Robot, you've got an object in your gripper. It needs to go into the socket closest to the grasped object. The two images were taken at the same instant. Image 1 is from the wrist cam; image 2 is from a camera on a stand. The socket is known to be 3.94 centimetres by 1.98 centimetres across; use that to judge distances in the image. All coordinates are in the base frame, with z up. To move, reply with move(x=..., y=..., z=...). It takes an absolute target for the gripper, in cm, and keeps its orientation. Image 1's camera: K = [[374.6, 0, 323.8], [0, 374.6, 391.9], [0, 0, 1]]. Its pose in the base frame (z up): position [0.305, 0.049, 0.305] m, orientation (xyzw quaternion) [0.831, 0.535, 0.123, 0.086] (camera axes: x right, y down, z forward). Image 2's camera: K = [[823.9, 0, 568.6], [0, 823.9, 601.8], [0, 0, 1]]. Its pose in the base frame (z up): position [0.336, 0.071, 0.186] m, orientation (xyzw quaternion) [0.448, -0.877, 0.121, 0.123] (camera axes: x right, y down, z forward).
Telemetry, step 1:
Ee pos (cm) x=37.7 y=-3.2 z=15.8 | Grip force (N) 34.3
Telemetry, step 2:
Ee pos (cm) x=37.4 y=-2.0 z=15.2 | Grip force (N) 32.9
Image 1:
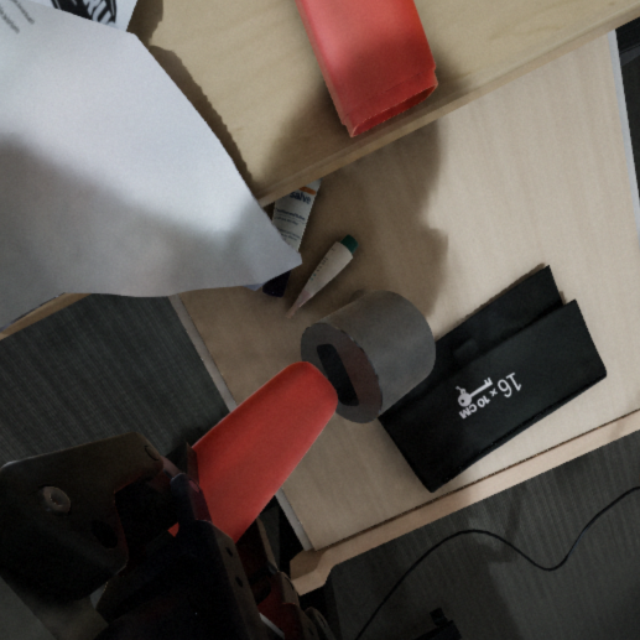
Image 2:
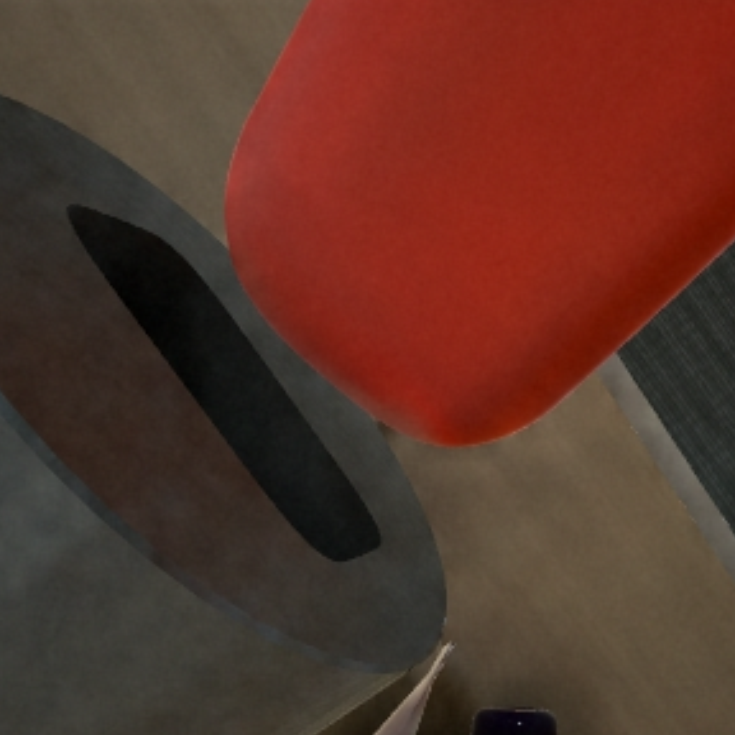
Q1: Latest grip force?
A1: 32.9 N
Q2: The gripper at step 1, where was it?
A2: x=37.7 y=-3.2 z=15.8
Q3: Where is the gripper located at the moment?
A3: x=37.4 y=-2.0 z=15.2
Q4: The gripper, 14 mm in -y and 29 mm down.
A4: move(x=37.4, y=-3.4, z=12.3)
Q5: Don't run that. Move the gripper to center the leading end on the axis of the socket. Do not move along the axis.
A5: move(x=37.7, y=-1.8, z=15.6)
